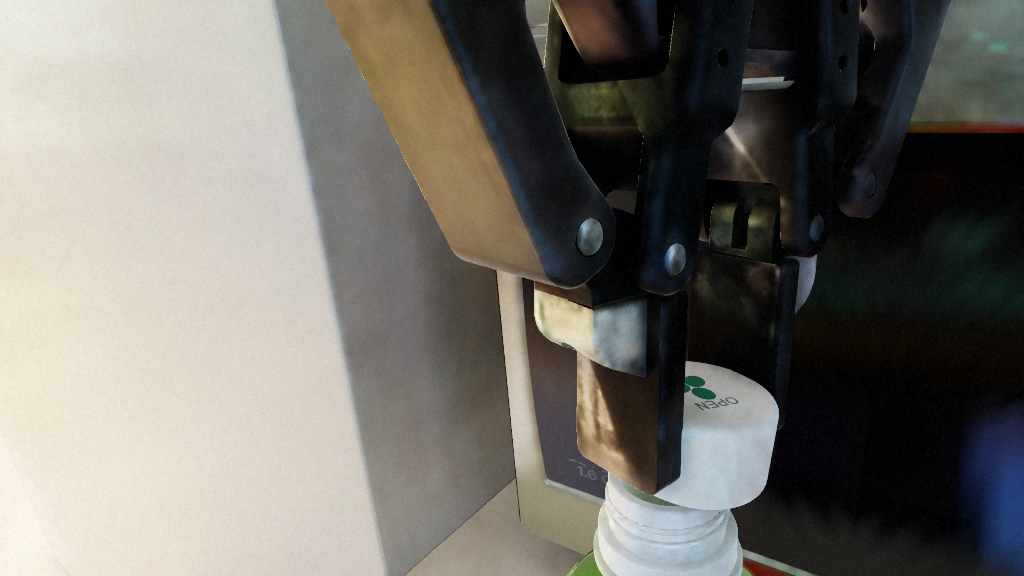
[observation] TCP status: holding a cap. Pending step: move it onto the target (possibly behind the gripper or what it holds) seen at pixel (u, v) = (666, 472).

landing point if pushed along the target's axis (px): (689, 479)
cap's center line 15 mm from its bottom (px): (699, 402)
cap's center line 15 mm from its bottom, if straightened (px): (690, 402)
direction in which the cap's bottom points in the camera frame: [-0.03, 0.94, 0.34]
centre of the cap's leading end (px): (689, 465)
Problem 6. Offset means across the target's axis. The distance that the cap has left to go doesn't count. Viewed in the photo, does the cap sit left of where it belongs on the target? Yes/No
No
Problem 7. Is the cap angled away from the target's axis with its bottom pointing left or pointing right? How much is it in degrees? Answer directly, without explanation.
left, 6 deg
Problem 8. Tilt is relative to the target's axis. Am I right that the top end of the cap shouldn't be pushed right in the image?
Yes
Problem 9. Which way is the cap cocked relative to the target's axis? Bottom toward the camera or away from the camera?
toward
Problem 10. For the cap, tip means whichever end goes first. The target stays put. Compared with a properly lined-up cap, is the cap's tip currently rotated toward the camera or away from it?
The tip is rotated 2° toward the camera.
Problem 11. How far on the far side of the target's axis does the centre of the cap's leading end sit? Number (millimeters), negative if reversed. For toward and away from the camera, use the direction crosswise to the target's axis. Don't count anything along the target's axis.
-1.5
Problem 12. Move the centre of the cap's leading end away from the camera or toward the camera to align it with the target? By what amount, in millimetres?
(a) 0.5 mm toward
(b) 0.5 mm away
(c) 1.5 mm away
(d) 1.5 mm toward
c
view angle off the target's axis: 53 deg
